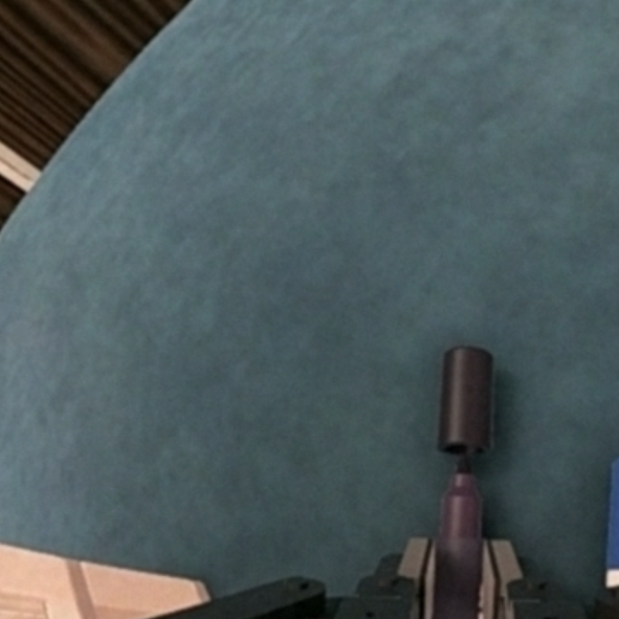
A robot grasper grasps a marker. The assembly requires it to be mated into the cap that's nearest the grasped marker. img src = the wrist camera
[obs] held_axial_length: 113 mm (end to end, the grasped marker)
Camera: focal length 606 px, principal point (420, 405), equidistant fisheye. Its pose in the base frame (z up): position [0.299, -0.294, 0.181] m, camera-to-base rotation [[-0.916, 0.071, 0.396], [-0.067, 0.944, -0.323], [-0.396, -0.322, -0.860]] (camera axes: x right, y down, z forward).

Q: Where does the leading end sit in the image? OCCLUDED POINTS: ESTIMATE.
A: (464, 454)
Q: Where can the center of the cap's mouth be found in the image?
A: (464, 450)
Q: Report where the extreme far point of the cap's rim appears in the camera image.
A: (463, 455)
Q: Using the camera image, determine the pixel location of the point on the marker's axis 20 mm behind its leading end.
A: (460, 520)
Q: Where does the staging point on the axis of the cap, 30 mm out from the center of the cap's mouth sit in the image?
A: (459, 545)
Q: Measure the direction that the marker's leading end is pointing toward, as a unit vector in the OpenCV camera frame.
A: [0.06, -0.96, 0.27]
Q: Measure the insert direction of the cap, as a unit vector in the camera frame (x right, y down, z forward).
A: [0.07, -0.94, 0.32]
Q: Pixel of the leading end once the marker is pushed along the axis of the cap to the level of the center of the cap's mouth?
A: (464, 445)
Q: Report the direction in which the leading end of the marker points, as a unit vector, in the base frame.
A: [-0.01, -1.00, 0.05]
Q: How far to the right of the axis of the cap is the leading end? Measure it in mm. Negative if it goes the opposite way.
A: 0.0
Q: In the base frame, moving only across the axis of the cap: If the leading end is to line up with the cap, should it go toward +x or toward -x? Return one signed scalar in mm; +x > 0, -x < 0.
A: +1.9
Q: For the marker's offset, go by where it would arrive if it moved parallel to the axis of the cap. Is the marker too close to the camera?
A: Yes.
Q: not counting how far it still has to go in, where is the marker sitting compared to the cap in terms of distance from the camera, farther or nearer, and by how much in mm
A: nearer, 5.5 mm
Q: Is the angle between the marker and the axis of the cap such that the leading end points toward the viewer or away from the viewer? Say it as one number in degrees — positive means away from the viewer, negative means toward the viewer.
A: -3
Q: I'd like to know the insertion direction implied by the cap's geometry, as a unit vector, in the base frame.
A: [0.00, -1.00, 0.00]
